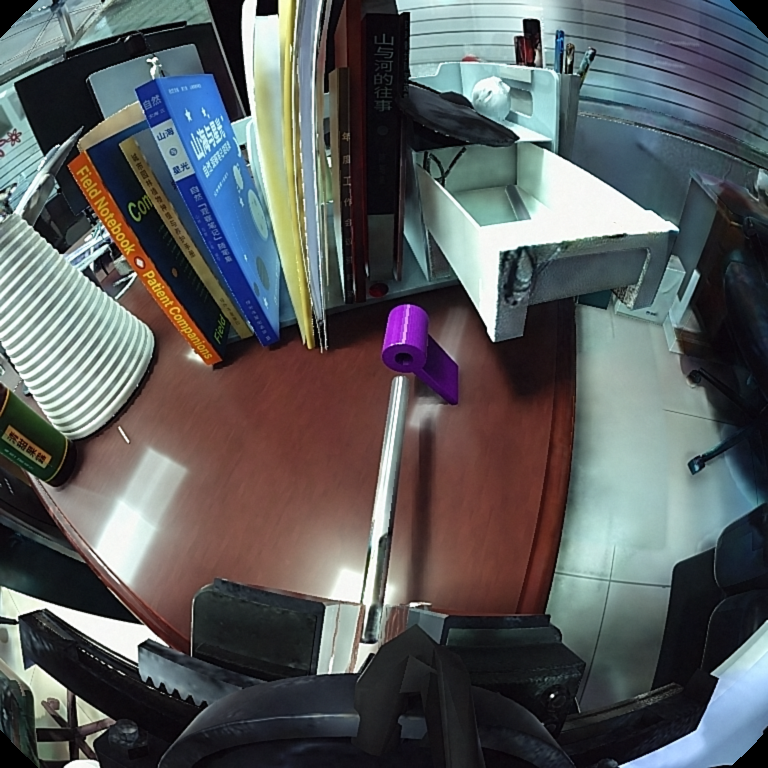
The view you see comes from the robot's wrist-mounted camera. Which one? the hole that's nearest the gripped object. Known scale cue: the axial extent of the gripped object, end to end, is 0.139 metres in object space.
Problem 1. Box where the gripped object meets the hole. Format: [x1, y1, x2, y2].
[350, 330, 460, 440]
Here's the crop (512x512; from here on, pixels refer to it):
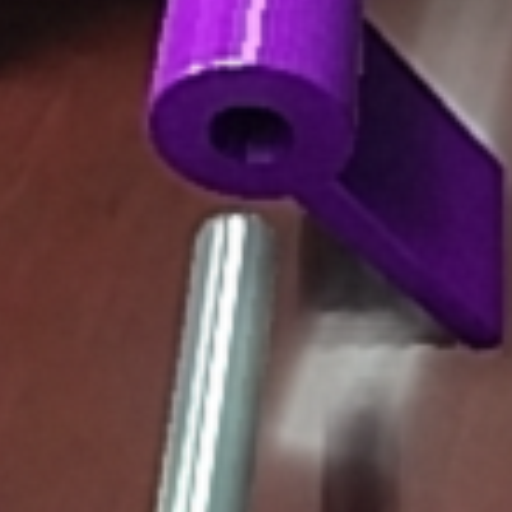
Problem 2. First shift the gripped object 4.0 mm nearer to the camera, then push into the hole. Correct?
Yes. It's already straight, so go ahead.
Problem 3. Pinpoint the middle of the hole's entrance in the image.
(250, 135)
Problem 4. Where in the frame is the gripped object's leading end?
(239, 228)
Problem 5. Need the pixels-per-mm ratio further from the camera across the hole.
5.2
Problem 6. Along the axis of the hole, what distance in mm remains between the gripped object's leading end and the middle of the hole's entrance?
11.7 mm
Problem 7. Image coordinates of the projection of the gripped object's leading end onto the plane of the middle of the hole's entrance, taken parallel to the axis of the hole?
(248, 155)
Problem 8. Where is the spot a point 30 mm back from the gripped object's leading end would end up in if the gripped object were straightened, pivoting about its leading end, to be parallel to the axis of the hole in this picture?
(211, 439)
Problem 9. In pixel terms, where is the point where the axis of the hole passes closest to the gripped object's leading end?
(241, 208)
